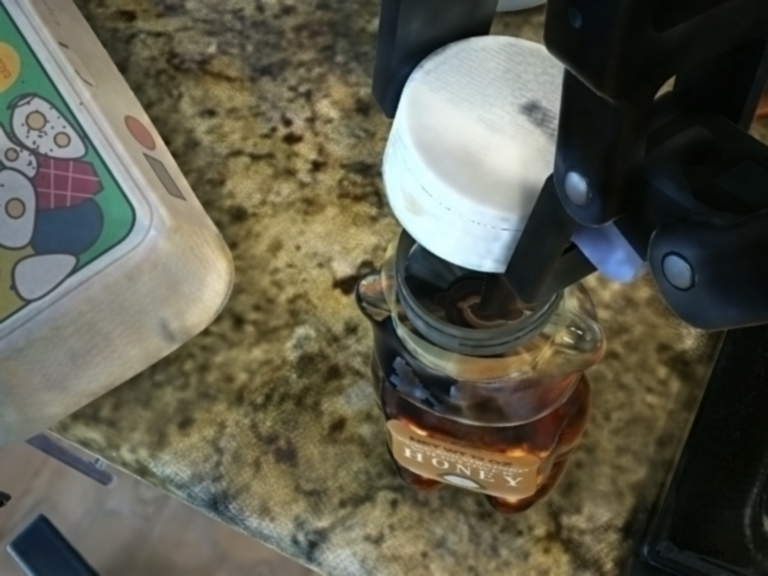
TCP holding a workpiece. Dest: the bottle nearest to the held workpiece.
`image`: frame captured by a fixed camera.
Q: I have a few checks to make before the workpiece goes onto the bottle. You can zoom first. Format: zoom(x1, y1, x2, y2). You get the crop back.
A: zoom(310, 0, 730, 420)
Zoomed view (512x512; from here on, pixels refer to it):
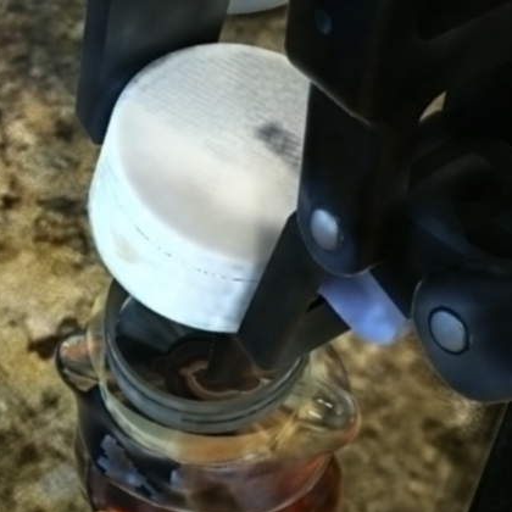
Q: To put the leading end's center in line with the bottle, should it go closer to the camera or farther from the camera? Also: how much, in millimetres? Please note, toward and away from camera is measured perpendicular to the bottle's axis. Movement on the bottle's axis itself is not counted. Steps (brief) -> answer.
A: Leading end at (215, 219), bottle at (207, 310)
Gap along the axis ≈ 7.6 mm
Pushed straight on, it lands at (214, 242)
Its miss has a component of 68.0 px farther from the camera
Scale that way ≈ 5.44 px/mm
Offset = 68.0 / 5.44 = 12.5 mm
Answer: closer, 12.5 mm
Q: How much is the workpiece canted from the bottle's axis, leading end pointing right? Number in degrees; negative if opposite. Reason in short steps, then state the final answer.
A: Leading end at (215, 219)
10 mm back along its center line: (230, 182)
If it were straight, that would be at (216, 185)
The difference has a component of 14.6 px right
At about 6.68 px/mm, that's 14.6 / 6.68 = 2.2 mm
Its top leans asin(2.2 / 10) = 13° that way, so its leading end points left
Answer: -13
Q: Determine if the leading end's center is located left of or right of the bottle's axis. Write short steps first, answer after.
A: Leading end at (215, 219), bottle at (207, 310)
Gap along the axis ≈ 7.6 mm
Pushed straight on, it lands at (214, 242)
Its miss has a component of 5.8 px right
Scale that way ≈ 6.17 px/mm
Offset = 5.8 / 6.17 = 0.9 mm
Answer: right
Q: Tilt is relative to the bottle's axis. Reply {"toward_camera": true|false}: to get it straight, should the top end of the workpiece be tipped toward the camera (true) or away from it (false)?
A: {"toward_camera": true}
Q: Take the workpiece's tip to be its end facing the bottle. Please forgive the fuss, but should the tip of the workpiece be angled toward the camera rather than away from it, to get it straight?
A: No
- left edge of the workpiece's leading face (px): (87, 202)
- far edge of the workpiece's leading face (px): (215, 117)
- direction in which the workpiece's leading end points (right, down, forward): [-0.13, 0.44, 0.89]
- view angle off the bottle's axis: 26°
